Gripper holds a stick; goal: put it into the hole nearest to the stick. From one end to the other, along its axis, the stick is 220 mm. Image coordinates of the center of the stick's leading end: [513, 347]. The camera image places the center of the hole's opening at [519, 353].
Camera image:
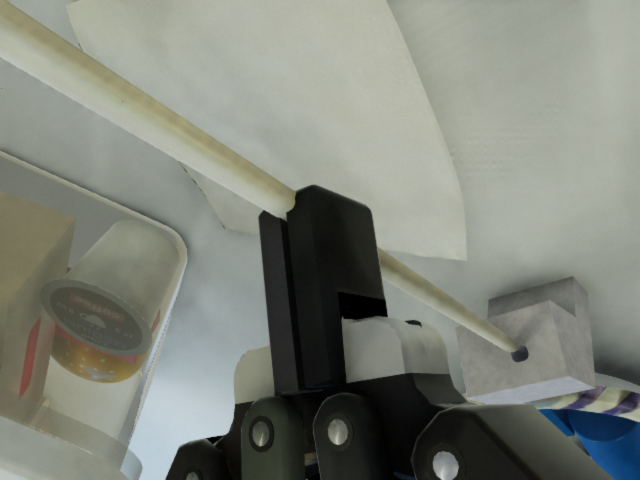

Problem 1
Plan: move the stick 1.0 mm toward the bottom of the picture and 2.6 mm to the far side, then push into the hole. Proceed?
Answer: No. That move goes the wrong way. Swing the stick's tail end 3 degrees toward the bottom of the picture, pivoting on its leading end. Move the stick 1.0 mm toward the bottom of the picture and 2.6 mm to the near side. Then slide it straight in.
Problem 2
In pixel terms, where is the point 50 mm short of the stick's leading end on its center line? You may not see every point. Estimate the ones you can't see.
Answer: [444, 304]
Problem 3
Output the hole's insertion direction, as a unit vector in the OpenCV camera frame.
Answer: [0.65, 0.32, 0.68]
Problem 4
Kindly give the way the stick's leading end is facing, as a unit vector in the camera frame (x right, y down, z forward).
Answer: [0.62, 0.37, 0.70]
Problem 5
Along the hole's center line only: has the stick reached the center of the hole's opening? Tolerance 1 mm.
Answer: yes
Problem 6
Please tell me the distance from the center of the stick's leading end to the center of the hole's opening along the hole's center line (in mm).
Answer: 0.3 mm
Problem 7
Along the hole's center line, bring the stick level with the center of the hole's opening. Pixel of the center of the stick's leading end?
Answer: [514, 347]
